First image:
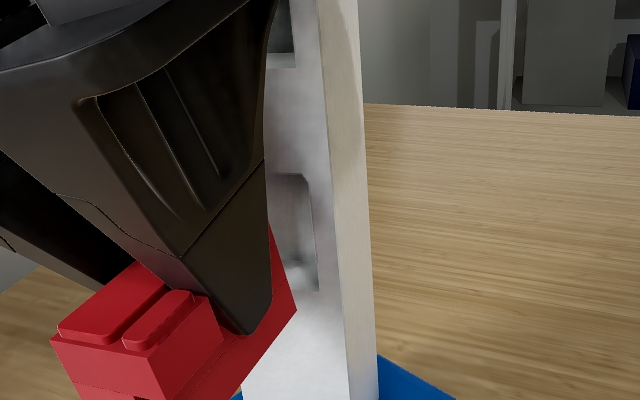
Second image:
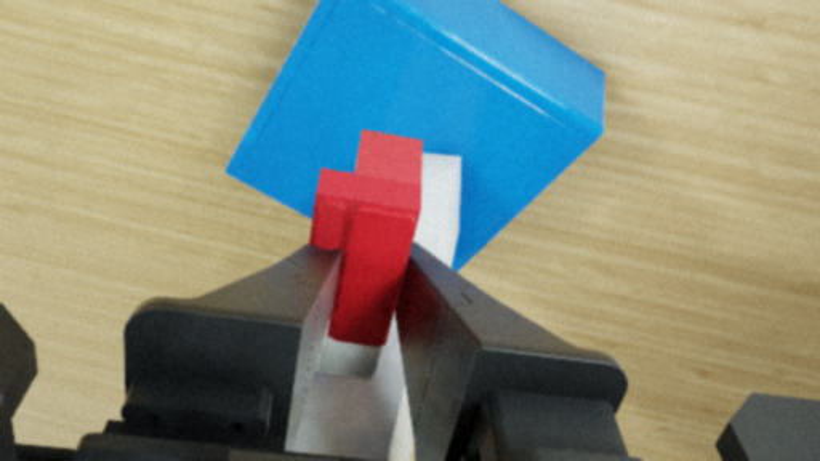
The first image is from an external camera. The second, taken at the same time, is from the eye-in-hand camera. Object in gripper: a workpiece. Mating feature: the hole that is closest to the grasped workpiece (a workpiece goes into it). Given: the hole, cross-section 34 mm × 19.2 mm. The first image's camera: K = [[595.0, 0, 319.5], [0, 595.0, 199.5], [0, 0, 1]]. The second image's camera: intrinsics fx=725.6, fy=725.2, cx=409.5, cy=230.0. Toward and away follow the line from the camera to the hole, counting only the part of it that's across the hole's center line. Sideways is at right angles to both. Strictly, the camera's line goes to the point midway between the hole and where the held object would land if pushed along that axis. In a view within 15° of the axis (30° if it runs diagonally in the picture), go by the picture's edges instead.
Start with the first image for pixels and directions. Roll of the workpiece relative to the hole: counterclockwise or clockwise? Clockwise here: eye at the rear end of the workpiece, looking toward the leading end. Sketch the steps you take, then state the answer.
Across its leading end, its midline runs from (233, 198) to (270, 307)
Matched to the hole, that would run from (242, 199) to (262, 305)
So it's rolled about 9° counterclockwise
Answer: counterclockwise

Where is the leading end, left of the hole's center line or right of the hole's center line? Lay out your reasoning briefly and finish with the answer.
Leading end at (252, 255), hole at (277, 233)
Gap along the axis ≈ 10.5 mm
Pushed straight in, it lands at (267, 232)
Its miss has a component of 8.6 px left
Scale that way ≈ 3.98 px/mm
Offset = 8.6 / 3.98 = 2.2 mm
Answer: left

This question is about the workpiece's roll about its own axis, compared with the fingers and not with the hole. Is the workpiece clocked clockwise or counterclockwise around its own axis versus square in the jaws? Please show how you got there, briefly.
Across its leading end, its midline runs from (233, 198) to (270, 307)
Square in the fingers, that would run from (231, 198) to (272, 307)
So it's rolled about 2° clockwise
Answer: clockwise

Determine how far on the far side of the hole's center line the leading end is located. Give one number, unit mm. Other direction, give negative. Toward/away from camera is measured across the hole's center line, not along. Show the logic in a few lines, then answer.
The first image: leading end at (252, 255), hole at (277, 233)
The second image: leading end at (360, 305), hole at (353, 328)
Let g be the gap along the axis, d the offset away from the first image's camera, and s the offset to the right in the first image
s ≈ -2.2 mm
In the first image it looks 7.5 mm out along the axis: 0.6 g + 0.8 d + 0.01 s = 7.5
In the second image it looks 2.5 mm across the axis (right is positive): 0.8 d - 0.61 s = 2.5
Solving: g = 10.6 mm, d = 1.4 mm
Answer: +1.4

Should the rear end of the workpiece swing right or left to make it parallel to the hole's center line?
right

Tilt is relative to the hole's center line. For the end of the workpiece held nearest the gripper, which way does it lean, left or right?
left

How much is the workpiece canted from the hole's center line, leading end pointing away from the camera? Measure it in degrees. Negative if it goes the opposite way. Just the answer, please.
-8

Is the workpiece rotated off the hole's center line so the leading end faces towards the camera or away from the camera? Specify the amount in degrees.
8° towards
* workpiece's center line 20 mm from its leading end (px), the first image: (202, 307)
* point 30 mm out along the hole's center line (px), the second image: (346, 252)
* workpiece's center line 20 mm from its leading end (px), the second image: (371, 253)
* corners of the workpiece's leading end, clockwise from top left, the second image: (338, 263), (390, 271), (385, 351), (325, 342)
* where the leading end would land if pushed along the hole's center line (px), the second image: (362, 330)

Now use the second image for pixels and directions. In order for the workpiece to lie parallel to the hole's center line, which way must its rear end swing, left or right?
left

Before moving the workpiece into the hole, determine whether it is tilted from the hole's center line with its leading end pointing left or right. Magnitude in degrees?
12° left
